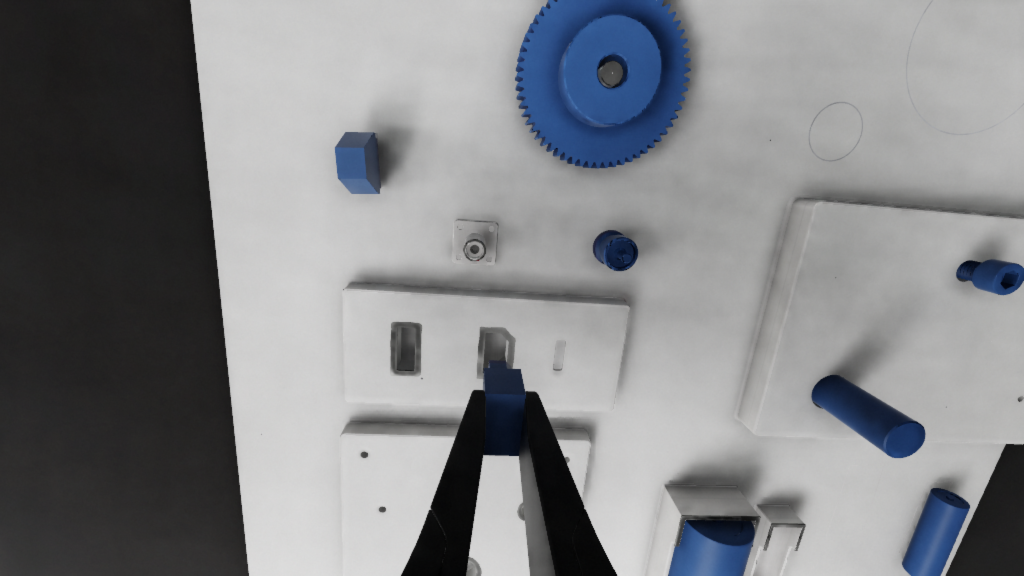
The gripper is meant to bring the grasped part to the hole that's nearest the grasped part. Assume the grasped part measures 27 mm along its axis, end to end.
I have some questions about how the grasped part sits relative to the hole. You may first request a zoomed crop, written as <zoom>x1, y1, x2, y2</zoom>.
<zoom>430, 280, 600, 450</zoom>
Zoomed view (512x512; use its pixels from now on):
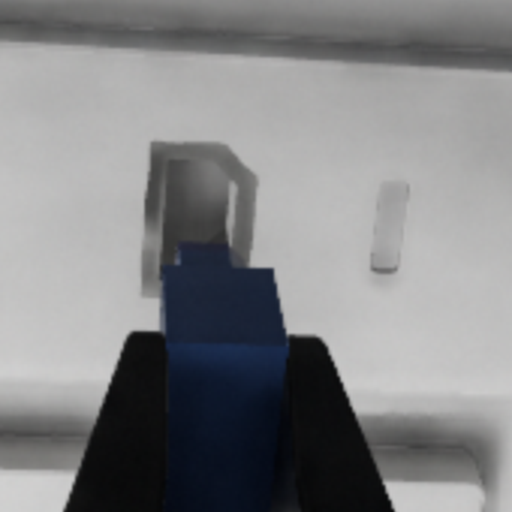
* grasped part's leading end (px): (207, 307)
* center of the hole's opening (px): (198, 222)
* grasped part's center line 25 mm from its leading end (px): (219, 428)
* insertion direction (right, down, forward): [-0.07, -0.28, 0.96]
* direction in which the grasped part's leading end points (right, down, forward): [-0.08, -0.28, 0.96]

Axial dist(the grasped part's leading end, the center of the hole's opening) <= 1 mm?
no
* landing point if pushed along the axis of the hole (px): (198, 211)
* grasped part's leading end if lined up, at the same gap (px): (207, 319)
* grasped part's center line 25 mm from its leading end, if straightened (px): (217, 428)
